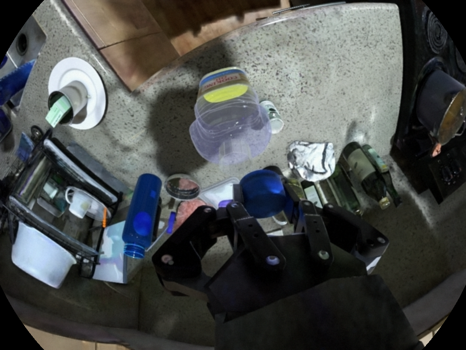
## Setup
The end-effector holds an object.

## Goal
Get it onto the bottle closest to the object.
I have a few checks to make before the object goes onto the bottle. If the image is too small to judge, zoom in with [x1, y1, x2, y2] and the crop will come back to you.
[190, 130, 310, 250]
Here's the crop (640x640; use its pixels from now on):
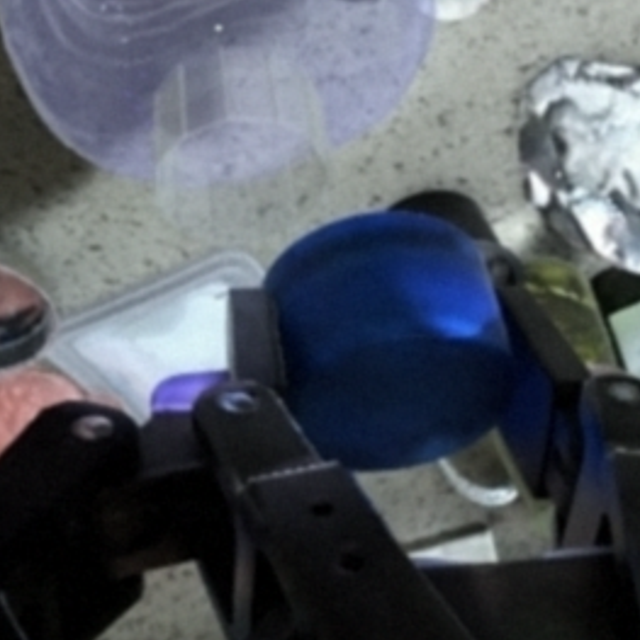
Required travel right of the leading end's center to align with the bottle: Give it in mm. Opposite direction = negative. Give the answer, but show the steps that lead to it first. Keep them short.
Leading end at (372, 288), bottle at (243, 184)
Gap along the axis ≈ 28.1 mm
Pushed straight on, it lands at (348, 180)
Its miss has a component of 104.4 px right
Scale that way ≈ 5.03 px/mm
Offset = 104.4 / 5.03 = 20.8 mm
=> -20.8
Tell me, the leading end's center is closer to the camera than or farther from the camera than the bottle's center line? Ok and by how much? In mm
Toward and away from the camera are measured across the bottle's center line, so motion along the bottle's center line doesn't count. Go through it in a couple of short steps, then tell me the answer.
Leading end at (372, 288), bottle at (243, 184)
Gap along the axis ≈ 28.1 mm
Pushed straight on, it lands at (348, 180)
Its miss has a component of 13.8 px farther from the camera
Scale that way ≈ 3.55 px/mm
Offset = 13.8 / 3.55 = 3.9 mm
=> farther, 3.9 mm
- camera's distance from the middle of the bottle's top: 18.8 cm
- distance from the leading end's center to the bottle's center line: 21.1 mm
